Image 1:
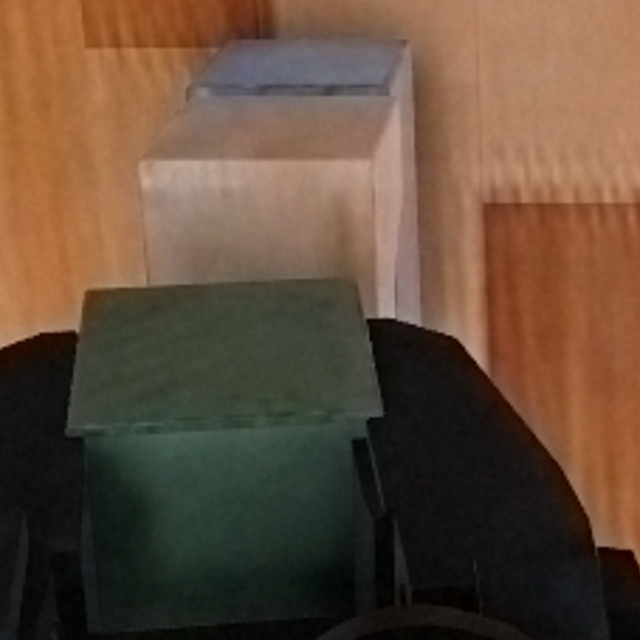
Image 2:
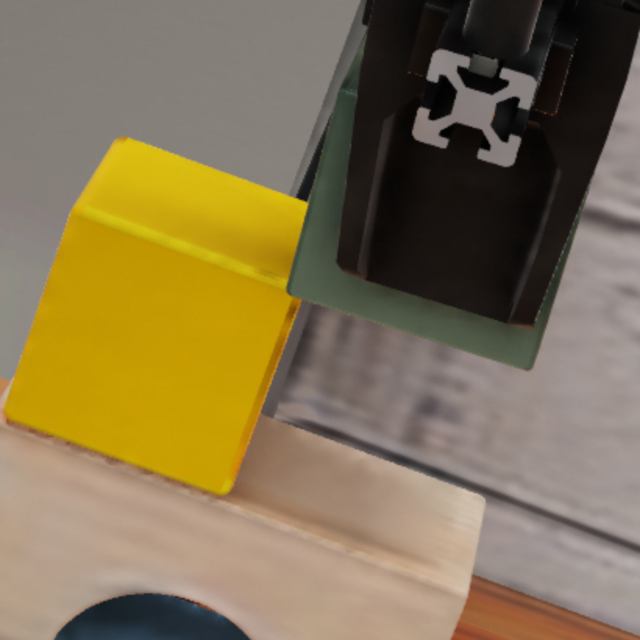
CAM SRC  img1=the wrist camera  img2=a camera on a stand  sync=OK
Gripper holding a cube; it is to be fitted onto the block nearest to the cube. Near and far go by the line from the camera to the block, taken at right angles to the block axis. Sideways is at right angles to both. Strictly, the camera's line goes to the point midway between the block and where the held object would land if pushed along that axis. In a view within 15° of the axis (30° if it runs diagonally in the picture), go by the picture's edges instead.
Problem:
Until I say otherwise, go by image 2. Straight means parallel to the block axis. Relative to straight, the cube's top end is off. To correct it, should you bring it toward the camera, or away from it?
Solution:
away
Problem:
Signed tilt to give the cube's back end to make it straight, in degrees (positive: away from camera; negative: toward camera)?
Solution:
+12.8°
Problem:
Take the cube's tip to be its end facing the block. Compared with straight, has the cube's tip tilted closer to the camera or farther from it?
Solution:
Farther from the camera.
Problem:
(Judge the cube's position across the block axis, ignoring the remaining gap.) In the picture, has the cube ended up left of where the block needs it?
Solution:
Yes
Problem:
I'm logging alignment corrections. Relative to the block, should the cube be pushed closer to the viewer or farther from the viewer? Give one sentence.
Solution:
It should be pushed farther from the viewer.
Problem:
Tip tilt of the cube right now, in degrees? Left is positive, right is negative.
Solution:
-4.3°
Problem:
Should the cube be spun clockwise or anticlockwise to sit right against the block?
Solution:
anticlockwise
